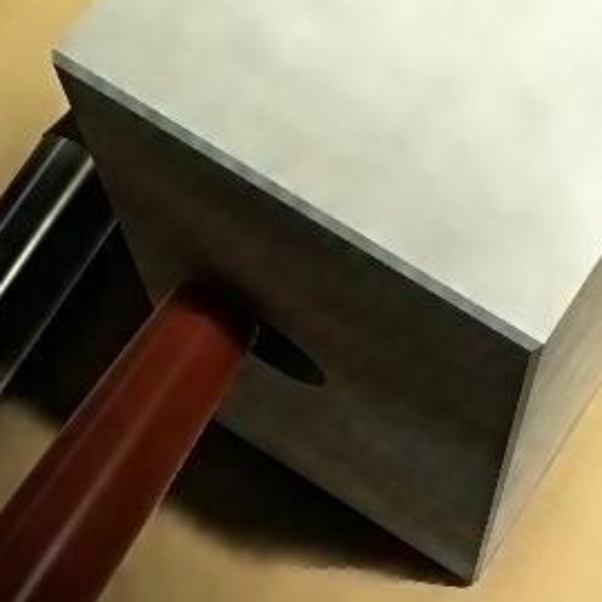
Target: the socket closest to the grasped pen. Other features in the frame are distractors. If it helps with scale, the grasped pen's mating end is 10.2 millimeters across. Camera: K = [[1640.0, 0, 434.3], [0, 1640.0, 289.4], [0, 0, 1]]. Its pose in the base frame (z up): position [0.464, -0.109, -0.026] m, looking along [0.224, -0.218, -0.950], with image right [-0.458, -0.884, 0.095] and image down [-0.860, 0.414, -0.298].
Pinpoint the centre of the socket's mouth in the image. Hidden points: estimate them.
(262, 341)
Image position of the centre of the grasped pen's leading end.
(221, 303)
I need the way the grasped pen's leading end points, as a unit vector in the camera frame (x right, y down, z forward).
[0.49, -0.79, 0.37]
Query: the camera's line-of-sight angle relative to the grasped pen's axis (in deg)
73°
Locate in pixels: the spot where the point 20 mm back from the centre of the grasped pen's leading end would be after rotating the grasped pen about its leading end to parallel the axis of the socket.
(73, 507)
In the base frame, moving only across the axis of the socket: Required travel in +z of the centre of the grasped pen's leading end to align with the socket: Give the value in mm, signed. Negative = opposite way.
-6.8
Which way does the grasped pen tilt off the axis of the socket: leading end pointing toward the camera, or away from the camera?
Away
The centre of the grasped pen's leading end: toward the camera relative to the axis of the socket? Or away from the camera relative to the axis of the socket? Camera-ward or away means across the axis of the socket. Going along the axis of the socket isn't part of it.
Toward
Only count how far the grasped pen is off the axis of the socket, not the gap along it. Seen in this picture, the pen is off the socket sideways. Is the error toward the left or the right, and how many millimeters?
Toward the left, 4.6 mm
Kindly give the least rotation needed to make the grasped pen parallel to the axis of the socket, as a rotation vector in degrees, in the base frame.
[-3, -2, -2]
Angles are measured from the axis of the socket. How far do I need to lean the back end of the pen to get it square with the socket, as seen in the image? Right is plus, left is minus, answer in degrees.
-2°
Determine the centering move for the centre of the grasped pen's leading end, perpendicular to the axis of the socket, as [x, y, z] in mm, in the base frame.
[-3.0, -1.7, -6.8]
